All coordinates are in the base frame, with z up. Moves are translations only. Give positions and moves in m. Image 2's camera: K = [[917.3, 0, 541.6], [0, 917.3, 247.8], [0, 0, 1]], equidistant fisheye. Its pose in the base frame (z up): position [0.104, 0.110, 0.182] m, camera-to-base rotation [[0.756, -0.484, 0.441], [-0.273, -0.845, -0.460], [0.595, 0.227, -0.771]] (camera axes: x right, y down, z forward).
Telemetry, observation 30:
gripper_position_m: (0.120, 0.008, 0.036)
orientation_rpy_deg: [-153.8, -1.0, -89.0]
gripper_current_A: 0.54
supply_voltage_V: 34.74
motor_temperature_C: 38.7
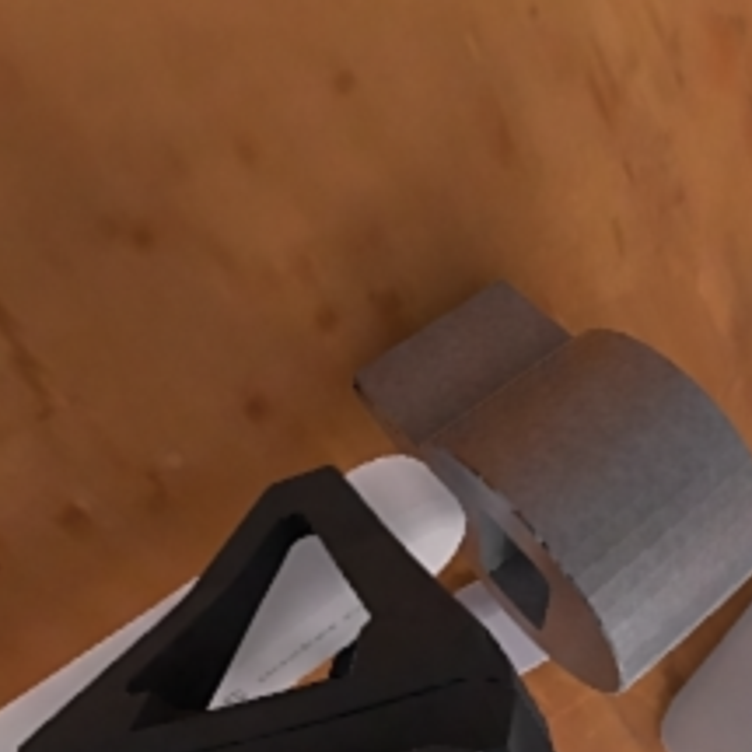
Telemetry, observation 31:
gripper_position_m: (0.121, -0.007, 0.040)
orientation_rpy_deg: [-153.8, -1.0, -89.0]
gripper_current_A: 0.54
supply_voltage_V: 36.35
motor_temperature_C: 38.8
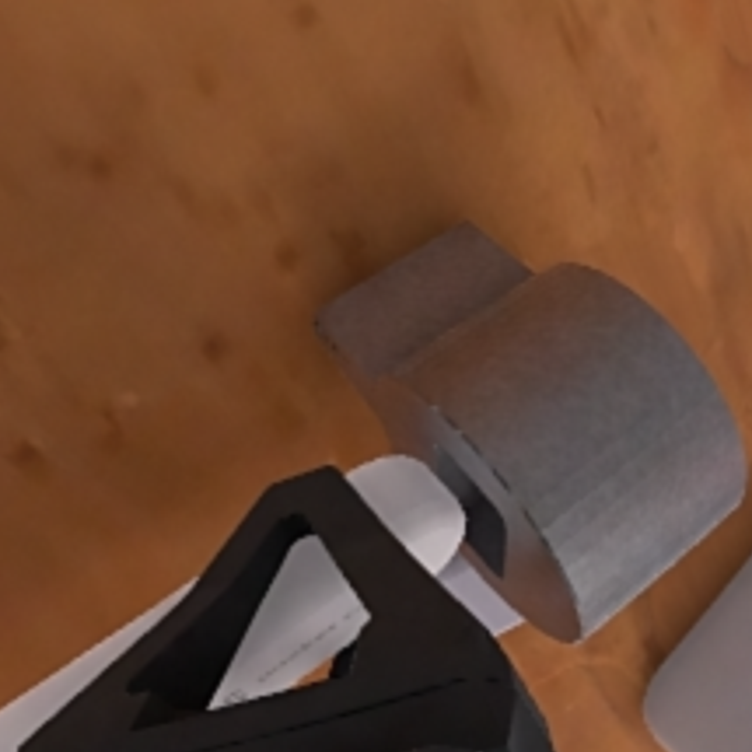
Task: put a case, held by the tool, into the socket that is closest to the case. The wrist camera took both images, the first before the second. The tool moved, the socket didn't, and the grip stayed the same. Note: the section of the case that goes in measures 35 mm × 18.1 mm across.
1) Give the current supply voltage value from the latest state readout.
36.35 V

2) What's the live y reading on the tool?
-0.007 m

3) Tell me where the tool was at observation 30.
(0.120, 0.008, 0.036)
